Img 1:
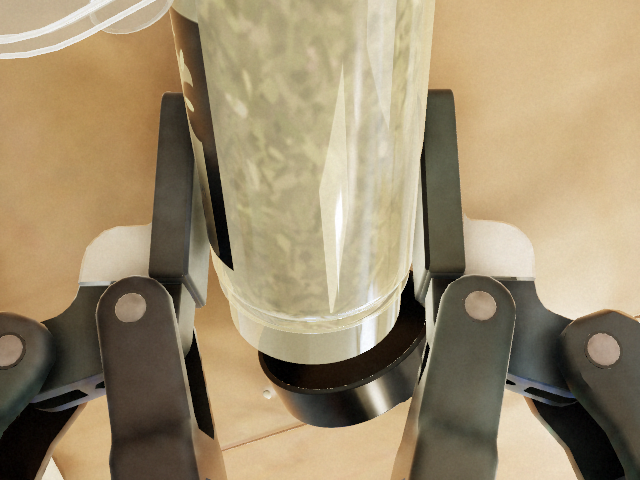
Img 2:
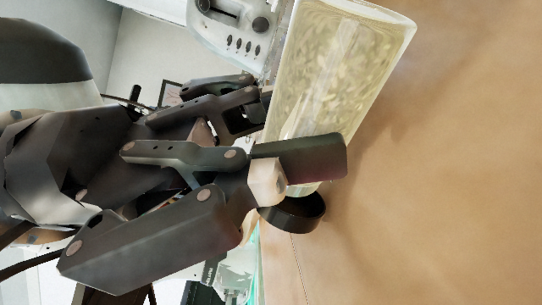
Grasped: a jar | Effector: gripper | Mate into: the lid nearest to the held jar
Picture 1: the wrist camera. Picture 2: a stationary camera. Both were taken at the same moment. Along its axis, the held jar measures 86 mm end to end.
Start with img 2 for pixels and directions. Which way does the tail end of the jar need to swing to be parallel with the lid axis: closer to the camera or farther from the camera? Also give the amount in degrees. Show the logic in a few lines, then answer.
If it were straight, the jar would be seen about 65° from end-on
It's seen about 45° from end-on
Its tail end leans 65 - 45 = 20° closer to the camera, so its leading end points farther from the camera
Final answer: farther, 20°
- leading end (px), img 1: [315, 298]
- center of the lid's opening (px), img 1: [342, 321]
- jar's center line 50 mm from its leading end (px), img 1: [306, 95]
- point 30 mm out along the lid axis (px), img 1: [297, 222]
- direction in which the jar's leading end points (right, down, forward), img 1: [0.03, 0.77, 0.64]
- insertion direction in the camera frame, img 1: [0.35, 0.78, 0.52]
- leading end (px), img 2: [289, 170]
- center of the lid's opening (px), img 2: [292, 193]
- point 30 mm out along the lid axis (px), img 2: [310, 151]
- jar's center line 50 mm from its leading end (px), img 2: [319, 96]
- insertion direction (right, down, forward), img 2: [-0.31, 0.87, 0.38]
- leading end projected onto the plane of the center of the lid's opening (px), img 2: [282, 189]
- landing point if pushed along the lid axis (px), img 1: [335, 341]
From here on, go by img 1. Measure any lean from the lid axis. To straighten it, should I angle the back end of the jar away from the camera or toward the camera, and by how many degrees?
Away from the camera, 11 degrees
